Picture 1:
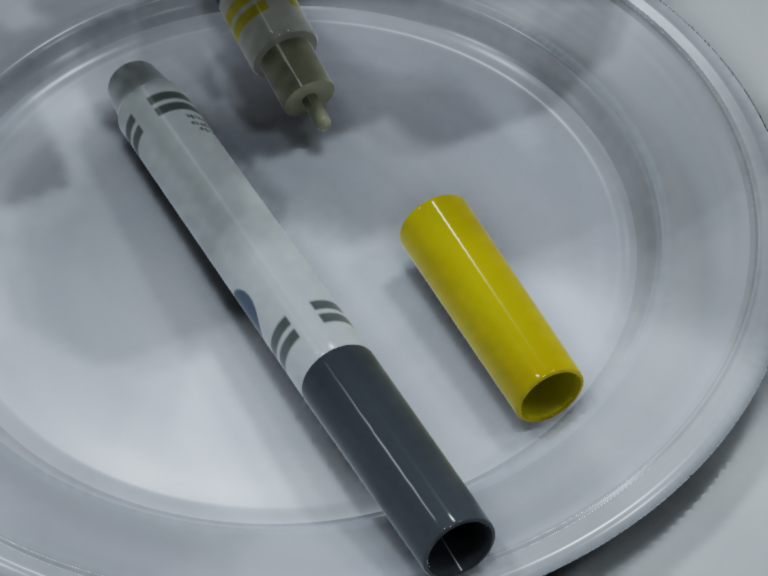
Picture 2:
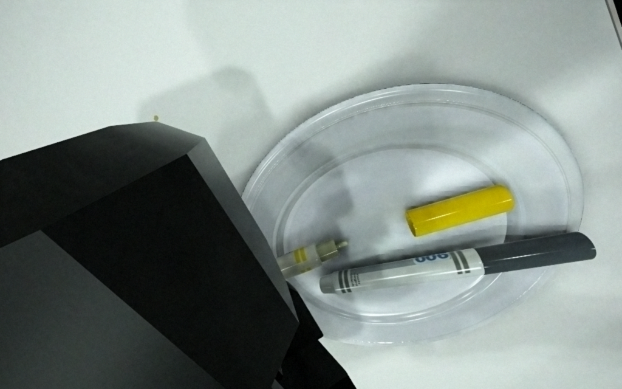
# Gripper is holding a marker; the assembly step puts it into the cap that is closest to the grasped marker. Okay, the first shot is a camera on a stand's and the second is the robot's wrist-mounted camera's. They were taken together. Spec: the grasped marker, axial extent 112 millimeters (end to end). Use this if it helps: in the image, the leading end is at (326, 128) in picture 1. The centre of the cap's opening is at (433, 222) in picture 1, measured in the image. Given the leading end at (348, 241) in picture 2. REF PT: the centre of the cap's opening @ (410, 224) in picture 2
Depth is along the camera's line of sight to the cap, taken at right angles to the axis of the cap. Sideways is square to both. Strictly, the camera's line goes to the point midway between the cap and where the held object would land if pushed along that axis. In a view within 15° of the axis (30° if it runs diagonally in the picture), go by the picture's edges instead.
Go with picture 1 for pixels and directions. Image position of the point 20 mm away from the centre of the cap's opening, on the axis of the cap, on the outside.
(385, 151)
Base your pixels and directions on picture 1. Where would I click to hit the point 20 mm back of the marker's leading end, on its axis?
(283, 51)
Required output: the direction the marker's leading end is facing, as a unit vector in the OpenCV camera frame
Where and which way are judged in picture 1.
[0.43, 0.79, -0.45]
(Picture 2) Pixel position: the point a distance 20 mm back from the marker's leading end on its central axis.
(317, 254)
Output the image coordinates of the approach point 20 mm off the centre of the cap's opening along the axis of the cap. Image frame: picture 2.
(373, 234)
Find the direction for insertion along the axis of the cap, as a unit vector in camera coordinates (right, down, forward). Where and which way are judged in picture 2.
[0.93, -0.32, -0.20]
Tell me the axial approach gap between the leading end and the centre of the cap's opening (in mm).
35.4
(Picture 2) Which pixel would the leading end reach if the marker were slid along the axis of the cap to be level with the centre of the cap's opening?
(408, 224)
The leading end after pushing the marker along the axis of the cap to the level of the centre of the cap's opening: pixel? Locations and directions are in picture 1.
(408, 253)
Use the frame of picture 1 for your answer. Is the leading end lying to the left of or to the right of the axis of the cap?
left
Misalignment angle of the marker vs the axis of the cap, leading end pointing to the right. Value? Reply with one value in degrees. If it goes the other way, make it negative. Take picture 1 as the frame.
-4
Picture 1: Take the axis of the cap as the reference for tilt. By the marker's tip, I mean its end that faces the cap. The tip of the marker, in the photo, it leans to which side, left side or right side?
left
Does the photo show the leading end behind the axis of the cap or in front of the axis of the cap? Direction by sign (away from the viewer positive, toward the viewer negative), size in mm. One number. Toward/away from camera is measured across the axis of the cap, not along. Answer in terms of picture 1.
3.5
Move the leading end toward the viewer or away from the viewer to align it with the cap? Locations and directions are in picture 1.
toward
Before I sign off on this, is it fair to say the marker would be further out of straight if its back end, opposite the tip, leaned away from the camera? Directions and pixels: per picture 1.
No
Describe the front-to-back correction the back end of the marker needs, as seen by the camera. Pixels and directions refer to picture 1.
Leaning away from the camera
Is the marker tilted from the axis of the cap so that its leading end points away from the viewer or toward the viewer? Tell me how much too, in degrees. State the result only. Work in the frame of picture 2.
7° away
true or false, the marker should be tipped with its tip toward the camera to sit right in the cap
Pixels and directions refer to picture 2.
true
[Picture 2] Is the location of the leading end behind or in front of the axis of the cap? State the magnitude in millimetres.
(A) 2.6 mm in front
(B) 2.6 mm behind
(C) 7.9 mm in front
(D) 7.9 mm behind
D
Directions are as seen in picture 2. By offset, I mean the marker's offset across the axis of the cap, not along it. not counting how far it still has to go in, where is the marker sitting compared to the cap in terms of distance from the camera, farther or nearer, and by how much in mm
farther, 7.9 mm
